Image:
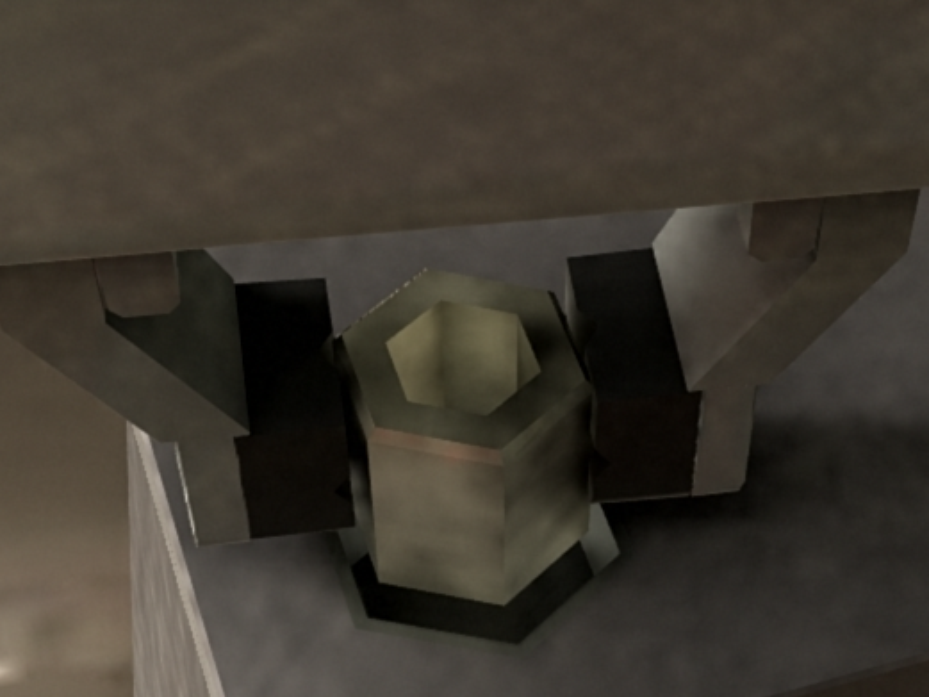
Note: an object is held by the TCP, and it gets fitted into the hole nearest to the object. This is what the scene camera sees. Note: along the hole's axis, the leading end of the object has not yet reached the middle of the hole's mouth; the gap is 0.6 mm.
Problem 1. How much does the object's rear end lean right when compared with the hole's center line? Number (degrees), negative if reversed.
0
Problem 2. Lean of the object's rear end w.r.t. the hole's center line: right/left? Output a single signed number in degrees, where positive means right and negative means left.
0
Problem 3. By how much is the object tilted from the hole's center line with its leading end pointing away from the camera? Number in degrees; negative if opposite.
-1
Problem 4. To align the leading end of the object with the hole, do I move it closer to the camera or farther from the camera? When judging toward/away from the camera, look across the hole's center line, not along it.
closer
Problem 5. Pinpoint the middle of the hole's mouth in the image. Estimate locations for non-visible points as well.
(473, 527)
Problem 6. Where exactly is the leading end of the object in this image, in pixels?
(467, 508)
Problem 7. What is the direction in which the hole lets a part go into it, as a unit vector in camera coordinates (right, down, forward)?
[-0.08, 0.52, 0.85]
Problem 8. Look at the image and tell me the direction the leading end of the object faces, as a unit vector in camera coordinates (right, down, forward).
[-0.09, 0.54, 0.83]
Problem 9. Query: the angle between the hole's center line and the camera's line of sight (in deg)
35 deg
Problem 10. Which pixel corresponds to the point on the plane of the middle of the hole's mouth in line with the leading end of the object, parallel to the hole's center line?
(467, 511)
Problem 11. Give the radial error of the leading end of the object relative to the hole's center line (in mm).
2.0 mm
